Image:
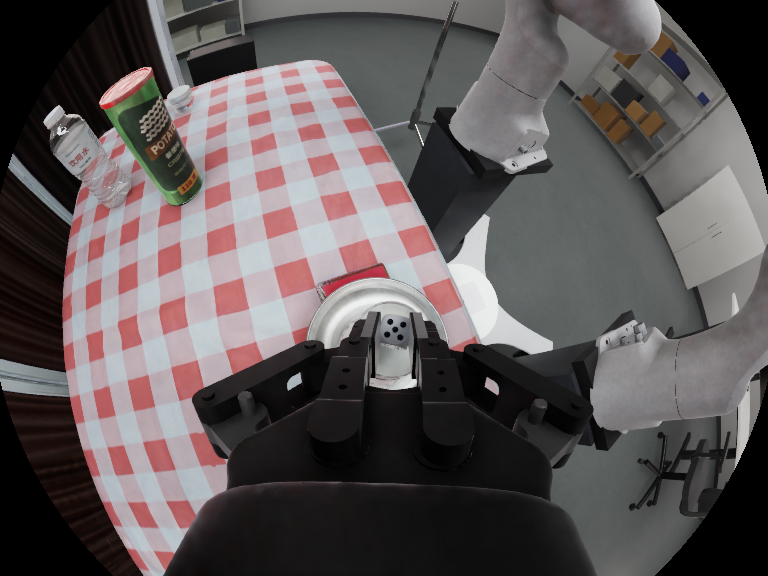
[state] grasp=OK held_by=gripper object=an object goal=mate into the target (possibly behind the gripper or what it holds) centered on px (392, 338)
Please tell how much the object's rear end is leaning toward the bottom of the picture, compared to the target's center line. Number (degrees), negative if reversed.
-1
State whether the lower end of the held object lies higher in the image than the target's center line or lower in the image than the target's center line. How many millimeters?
0.4 mm higher
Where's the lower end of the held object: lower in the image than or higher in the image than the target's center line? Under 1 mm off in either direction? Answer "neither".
neither
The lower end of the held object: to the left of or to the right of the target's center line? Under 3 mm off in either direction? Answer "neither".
neither
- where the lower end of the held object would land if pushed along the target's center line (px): (391, 338)
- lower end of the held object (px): (395, 335)
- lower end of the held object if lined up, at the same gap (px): (396, 335)
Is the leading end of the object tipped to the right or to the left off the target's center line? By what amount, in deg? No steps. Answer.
12° right
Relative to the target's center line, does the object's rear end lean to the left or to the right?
left
